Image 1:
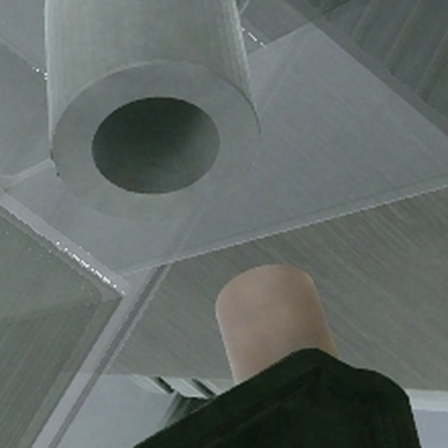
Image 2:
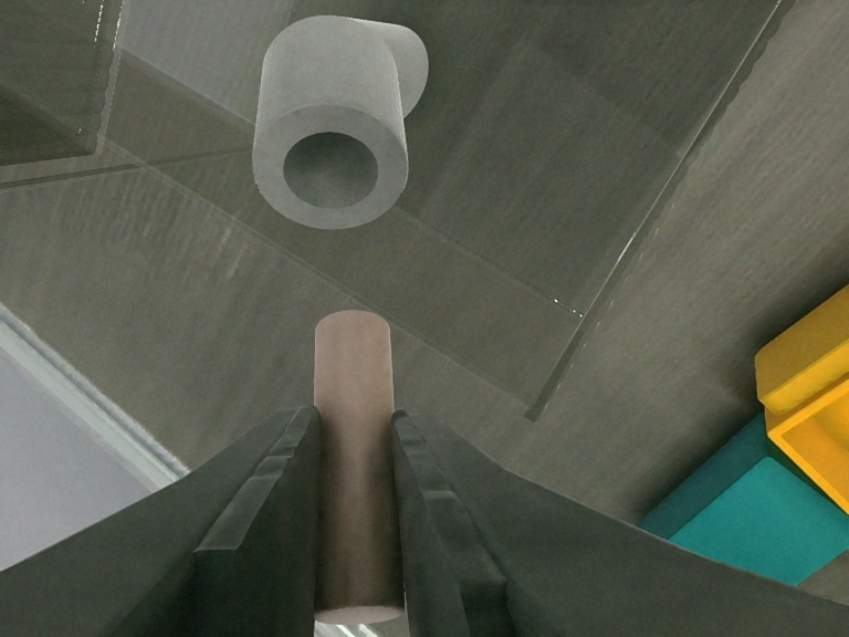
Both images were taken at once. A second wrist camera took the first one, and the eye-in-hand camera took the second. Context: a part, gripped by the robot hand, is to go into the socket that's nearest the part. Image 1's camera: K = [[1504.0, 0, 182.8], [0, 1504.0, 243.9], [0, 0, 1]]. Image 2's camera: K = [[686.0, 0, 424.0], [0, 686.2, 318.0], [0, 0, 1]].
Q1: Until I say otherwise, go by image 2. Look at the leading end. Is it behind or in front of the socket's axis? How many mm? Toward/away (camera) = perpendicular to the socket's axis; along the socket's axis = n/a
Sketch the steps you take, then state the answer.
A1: Image 2: leading end at (352, 331), socket at (331, 172)
Image 1: leading end at (265, 299), socket at (156, 147)
Let g be the gap along the axis, d the offset away from image 2's camera, and s the offset to the right in image 2
s ≈ 3.2 mm
In image 2 it looks 25.5 mm out along the axis: 0.61 g + 0.79 d - 0.02 s = 25.5
In image 1 it looks 10.8 mm across the axis (right is positive): 0.92 d + 0.38 s = 10.8
Solving: g = 28.4 mm, d = 10.4 mm
Answer: 10.4 mm behind

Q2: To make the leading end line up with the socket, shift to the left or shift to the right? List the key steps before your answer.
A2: Leading end at (352, 331), socket at (331, 172)
Gap along the axis ≈ 28.6 mm
Pushed straight in, it lands at (349, 216)
Its miss has a component of 17.5 px to the right
Scale that way ≈ 5.42 px/mm
Offset = 17.5 / 5.42 = 3.2 mm
Answer: Left

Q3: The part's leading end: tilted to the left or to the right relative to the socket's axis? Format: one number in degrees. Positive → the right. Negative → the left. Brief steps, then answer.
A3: Leading end at (352, 331)
30 mm back along its center line: (356, 509)
If it were straight, that would be at (357, 500)
The difference has a component of 1.3 px to the left
At about 7.24 px/mm, that's 1.3 / 7.24 = 0.2 mm
Its tail end leans asin(0.2 / 30) = 0° that way
Answer: 0

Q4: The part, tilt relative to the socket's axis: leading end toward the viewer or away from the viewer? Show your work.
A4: Leading end at (352, 331)
30 mm back along its center line: (356, 509)
If it were straight, that would be at (357, 500)
The difference has a component of 10.9 px away from the viewer
At about 3.21 px/mm, that's 10.9 / 3.21 = 3.4 mm
Its tail end leans asin(3.4 / 30) = 7° that way, so its leading end points toward the viewer
Answer: Toward

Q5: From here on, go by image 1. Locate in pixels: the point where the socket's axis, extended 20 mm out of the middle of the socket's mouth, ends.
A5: (168, 253)

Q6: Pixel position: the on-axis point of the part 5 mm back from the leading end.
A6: (274, 330)

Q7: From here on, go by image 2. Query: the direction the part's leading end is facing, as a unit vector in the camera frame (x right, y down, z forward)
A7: [-0.07, -0.83, 0.56]

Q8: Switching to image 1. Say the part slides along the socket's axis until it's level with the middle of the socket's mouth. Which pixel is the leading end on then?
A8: (237, 143)
